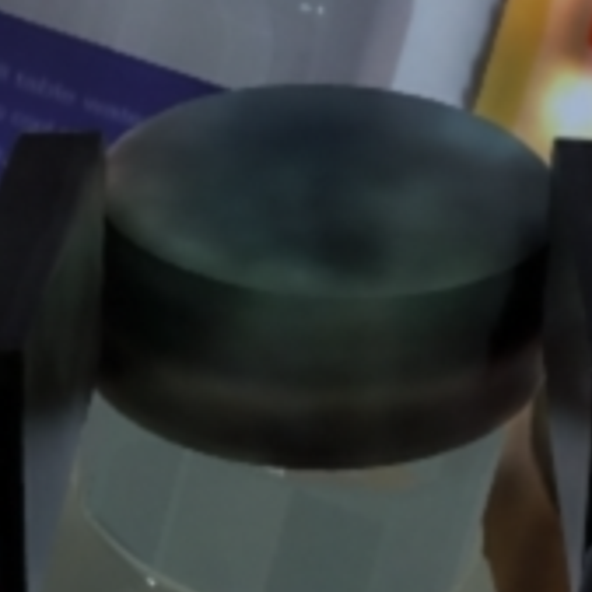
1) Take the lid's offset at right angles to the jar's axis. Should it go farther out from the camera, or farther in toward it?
Farther out from the camera, 2.3 mm.
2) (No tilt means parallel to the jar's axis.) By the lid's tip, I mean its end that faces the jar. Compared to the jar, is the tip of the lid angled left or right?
Right.
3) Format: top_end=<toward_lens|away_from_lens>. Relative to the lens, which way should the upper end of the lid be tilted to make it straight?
top_end=away_from_lens
